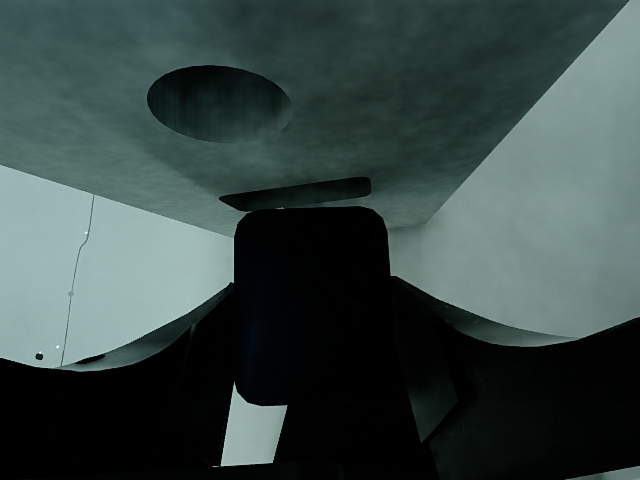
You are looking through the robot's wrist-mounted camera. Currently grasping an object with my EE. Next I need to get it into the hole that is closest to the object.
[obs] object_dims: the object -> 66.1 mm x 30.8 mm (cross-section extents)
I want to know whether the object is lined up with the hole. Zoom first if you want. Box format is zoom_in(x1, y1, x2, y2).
zoom_in(150, 70, 470, 390)
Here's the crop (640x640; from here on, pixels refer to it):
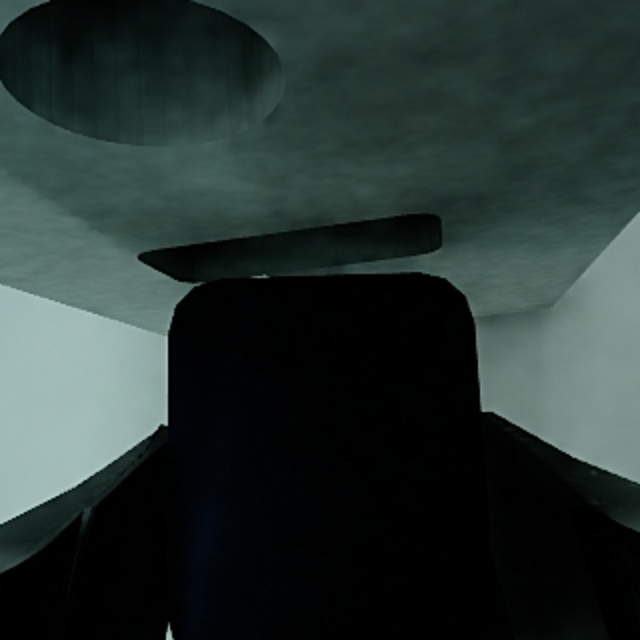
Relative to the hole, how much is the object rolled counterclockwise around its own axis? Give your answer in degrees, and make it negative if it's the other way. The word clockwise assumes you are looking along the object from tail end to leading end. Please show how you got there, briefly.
Across its leading end, its midline runs from [206, 289] to [435, 282]
Matched to the hole, that would run from [212, 294] to [436, 277]
So it's rolled about 10° clockwise
Answer: -10
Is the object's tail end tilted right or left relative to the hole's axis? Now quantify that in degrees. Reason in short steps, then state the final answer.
Leading end at [321, 285]
50 mm back along its center line: [328, 506]
If it were straight, that would be at [340, 505]
The difference has a component of 12.0 px left
At about 4.53 px/mm, that's 12.0 / 4.53 = 2.6 mm
Its tail end leans asin(2.6 / 50) = 3° that way, so its leading end points right
Answer: left, 3°
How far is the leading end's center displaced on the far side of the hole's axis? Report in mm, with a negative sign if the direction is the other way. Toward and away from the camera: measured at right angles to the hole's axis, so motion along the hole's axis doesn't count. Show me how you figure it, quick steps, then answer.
Leading end at [321, 285], hole at [295, 253]
Gap along the axis ≈ 7.6 mm
Pushed straight in, it lands at [318, 254]
Its miss has a component of 2.9 px away from the camera
Scale that way ≈ 1.22 px/mm
Offset = 2.9 / 1.22 = 2.4 mm
Answer: 2.4
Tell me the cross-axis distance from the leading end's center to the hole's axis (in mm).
5.8 mm
